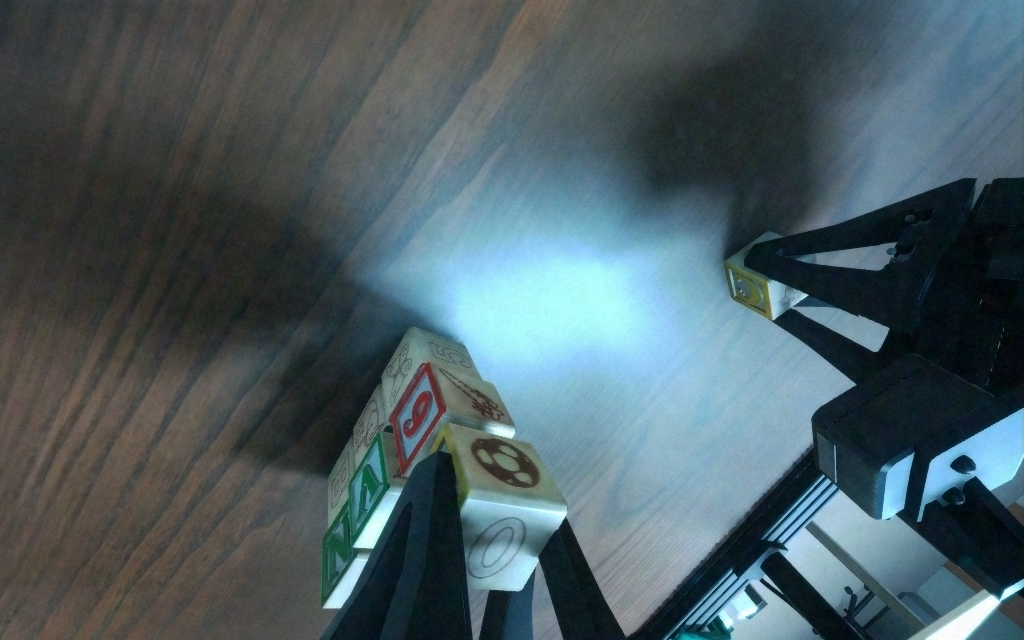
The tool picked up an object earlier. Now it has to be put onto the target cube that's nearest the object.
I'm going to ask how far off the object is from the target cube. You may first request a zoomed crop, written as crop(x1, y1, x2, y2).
crop(300, 330, 600, 630)
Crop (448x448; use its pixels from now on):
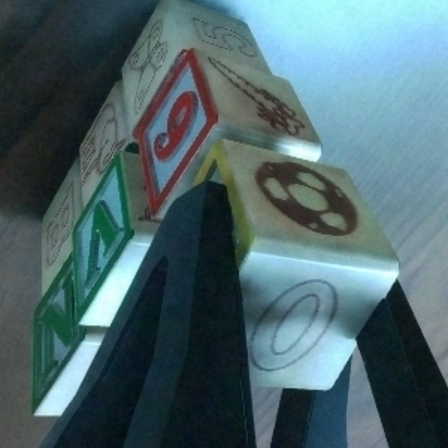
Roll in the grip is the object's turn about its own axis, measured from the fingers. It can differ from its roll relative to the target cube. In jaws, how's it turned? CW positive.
-4°
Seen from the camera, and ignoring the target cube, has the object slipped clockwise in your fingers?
No
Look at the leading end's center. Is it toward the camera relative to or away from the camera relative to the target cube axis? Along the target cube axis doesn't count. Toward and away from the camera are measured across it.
toward
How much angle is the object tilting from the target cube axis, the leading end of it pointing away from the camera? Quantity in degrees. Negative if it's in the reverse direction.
7
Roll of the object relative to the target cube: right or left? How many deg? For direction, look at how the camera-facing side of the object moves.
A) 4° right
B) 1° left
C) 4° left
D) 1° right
C
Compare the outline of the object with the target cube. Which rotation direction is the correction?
Clockwise
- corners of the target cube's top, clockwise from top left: [216, 120], [325, 151], [262, 239], [151, 220]
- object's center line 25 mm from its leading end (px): [285, 302]
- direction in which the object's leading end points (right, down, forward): [-0.33, -0.35, 0.88]
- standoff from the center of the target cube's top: 11.2 mm
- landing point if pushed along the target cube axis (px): [239, 171]
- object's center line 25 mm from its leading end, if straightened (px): [289, 313]
